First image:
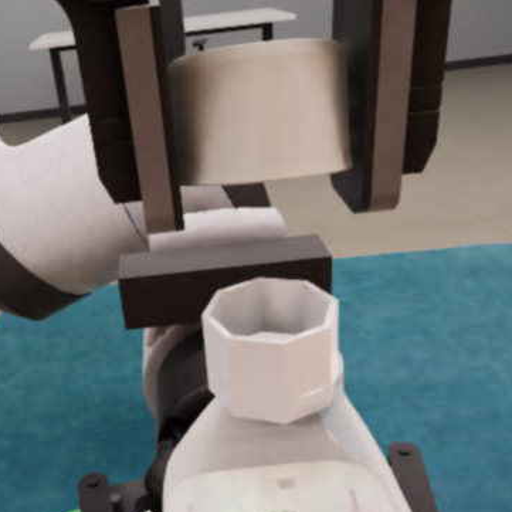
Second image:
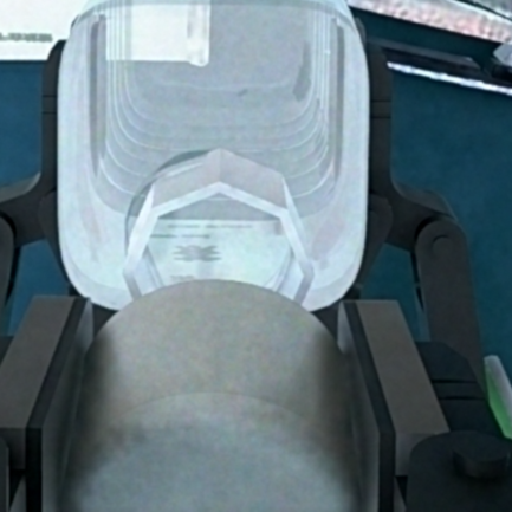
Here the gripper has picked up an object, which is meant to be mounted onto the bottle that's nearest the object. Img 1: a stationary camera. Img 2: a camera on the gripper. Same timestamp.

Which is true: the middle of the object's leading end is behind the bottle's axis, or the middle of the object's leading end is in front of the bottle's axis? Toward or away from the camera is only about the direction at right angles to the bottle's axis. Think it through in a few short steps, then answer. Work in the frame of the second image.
The second image: leading end at [214, 394], bottle at [218, 275]
The first image: leading end at [261, 175], bottle at [269, 307]
Let g be the gap along the axis, d the offset away from the second image's camera, and s the offset to the right in the second image
s ≈ -0.1 mm
In the second image it looks 13.6 mm out along the axis: 0.36 g + 0.93 d = 13.6
In the first image it looks 24.2 mm out along the axis: 0.87 g + 0.49 d - 0.07 s = 24.2
Solving: g = 25.0 mm, d = 4.9 mm
Final answer: behind
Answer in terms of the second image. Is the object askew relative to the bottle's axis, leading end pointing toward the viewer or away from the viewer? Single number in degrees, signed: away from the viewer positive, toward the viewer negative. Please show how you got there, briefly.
Leading end at [214, 394]
10 mm back along its center line: [212, 455]
If it were straight, that would be at [213, 436]
The difference has a component of 19.9 px away from the viewer
At about 8.63 px/mm, that's 19.9 / 8.63 = 2.3 mm
Its tail end leans asin(2.3 / 10) = 13° that way, so its leading end points toward the viewer
Final answer: -13
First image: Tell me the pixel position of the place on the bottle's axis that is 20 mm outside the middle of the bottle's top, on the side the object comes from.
[266, 210]
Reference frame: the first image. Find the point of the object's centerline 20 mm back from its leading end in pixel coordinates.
[253, 60]
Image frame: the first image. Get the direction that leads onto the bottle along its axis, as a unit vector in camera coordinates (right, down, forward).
[0.10, 0.89, 0.45]
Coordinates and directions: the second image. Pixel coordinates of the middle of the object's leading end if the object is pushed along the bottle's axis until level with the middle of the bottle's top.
[216, 310]
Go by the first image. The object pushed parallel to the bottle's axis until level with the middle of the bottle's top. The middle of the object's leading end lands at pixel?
[266, 295]
